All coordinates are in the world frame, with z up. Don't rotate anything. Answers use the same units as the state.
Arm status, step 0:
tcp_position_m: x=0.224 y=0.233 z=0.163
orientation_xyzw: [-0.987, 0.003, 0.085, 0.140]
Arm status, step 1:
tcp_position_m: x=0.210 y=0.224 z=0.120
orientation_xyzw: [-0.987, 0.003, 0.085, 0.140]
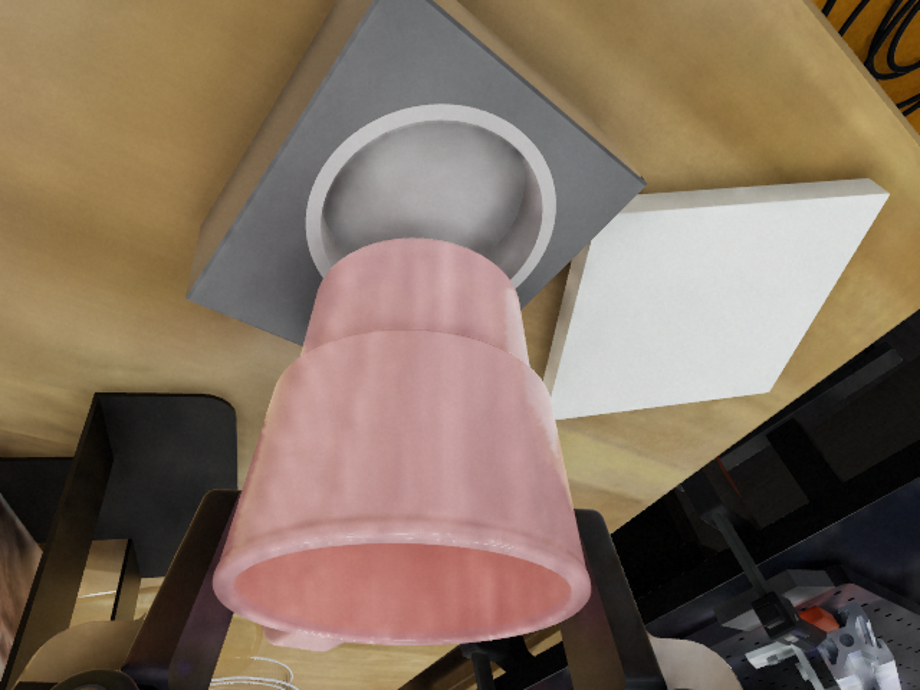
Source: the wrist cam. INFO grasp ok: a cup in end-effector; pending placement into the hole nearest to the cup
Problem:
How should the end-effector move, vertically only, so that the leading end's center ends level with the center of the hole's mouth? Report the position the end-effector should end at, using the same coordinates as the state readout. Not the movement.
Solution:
x=0.210 y=0.224 z=0.109

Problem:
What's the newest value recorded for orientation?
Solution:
[-0.987, 0.003, 0.085, 0.140]
